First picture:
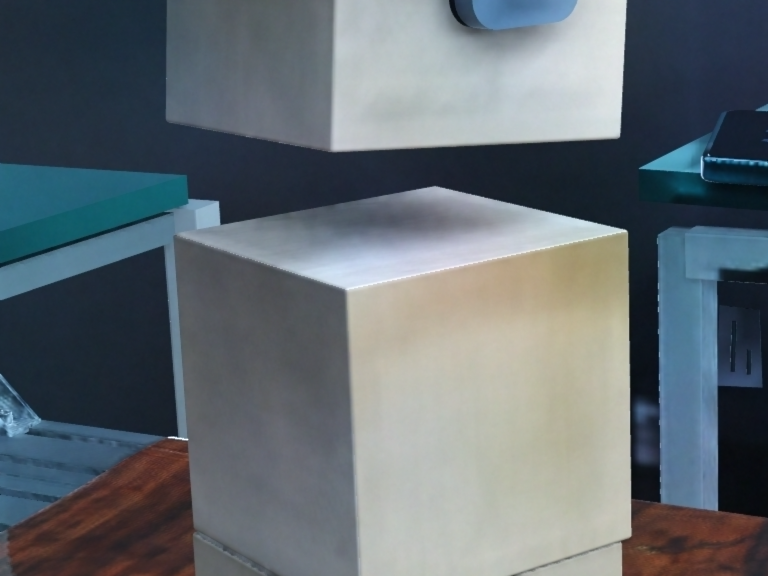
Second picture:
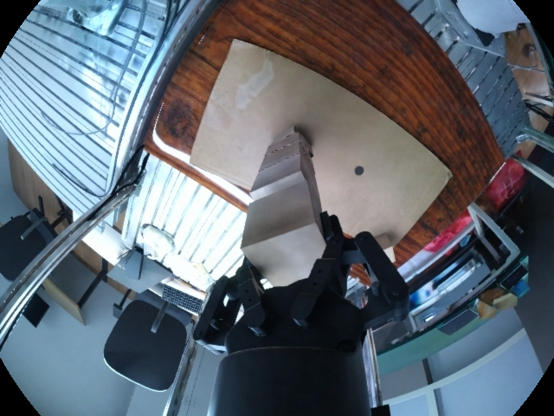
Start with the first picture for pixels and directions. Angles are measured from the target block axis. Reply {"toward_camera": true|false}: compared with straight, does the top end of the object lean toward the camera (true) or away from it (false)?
{"toward_camera": false}
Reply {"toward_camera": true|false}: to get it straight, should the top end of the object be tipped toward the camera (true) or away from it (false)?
{"toward_camera": true}
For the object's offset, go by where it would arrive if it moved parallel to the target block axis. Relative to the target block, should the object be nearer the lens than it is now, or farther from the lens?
Nearer
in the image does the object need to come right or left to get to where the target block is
right
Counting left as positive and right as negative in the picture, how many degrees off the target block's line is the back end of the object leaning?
-3.6°
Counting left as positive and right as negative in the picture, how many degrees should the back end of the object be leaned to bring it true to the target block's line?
3.6°
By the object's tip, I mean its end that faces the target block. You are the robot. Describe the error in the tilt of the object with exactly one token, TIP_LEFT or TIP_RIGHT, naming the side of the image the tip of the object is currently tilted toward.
TIP_LEFT
